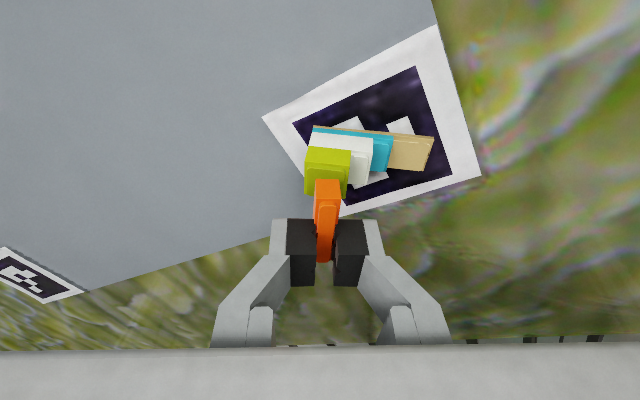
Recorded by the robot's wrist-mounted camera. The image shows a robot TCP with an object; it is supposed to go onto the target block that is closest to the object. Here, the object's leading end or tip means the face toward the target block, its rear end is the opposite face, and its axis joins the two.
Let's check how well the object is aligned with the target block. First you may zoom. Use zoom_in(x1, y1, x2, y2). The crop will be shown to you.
zoom_in(270, 140, 400, 270)
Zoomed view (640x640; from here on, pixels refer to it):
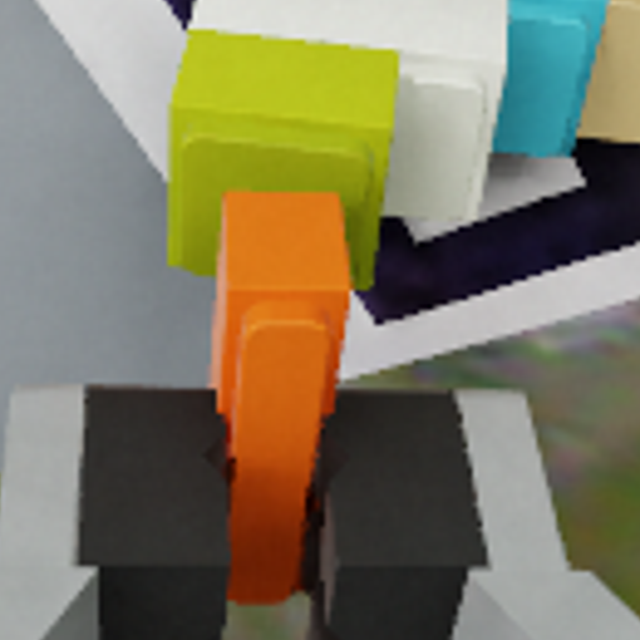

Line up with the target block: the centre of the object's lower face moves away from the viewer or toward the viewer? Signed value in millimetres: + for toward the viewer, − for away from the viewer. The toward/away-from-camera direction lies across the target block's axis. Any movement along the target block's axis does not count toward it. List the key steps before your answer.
Leading end at (264, 358), target block at (271, 218)
Gap along the axis ≈ 5.4 mm
Pushed straight on, it lands at (272, 307)
Its miss has a component of 87.6 px away from the viewer
Scale that way ≈ 9.88 px/mm
Offset = 87.6 / 9.88 = 8.9 mm
Final answer: 8.9

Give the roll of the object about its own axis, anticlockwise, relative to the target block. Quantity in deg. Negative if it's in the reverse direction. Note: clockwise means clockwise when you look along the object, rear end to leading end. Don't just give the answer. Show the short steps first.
Across its leading end, its midline runs from (211, 356) to (316, 359)
Matched to the target block, that would run from (211, 357) to (316, 358)
So it's rolled about 1° clockwise
Final answer: -1

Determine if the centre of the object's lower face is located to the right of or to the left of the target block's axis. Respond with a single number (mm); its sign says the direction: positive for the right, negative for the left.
1.2

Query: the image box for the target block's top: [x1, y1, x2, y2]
[175, 131, 377, 299]

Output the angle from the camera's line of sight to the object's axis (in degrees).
46°

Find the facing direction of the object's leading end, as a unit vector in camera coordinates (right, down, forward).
[-0.04, -0.68, 0.73]

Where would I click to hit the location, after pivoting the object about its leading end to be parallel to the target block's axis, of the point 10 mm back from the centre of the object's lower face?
(246, 461)

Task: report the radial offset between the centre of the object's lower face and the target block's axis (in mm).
9.0 mm
